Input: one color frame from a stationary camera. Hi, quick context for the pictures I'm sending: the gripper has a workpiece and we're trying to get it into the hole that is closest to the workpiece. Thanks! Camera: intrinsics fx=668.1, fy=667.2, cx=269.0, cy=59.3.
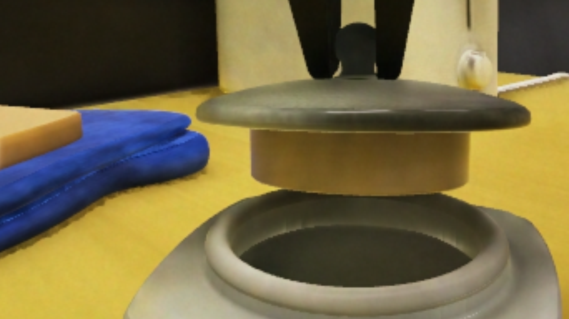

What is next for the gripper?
Tilt the workpiece's upper end 10° nearer to the camera, pivoting on its lower end. Shift the workpiece 1 mm to the left and 6 mm nearer to the camera. Then guide it straight in.

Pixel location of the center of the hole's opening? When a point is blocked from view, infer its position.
(351,225)

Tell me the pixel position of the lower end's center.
(357,178)

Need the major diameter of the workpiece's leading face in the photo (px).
219

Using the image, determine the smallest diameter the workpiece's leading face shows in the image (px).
30

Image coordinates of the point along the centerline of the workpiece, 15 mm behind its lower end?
(358,90)

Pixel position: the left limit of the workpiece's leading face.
(251,175)

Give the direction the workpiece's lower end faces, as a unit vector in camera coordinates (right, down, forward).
[-0.01, 1.00, -0.04]

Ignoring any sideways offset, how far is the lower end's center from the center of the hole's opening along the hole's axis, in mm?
6 mm

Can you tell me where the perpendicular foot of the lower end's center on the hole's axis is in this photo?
(350,190)

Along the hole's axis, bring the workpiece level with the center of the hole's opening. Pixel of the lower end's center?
(358,211)
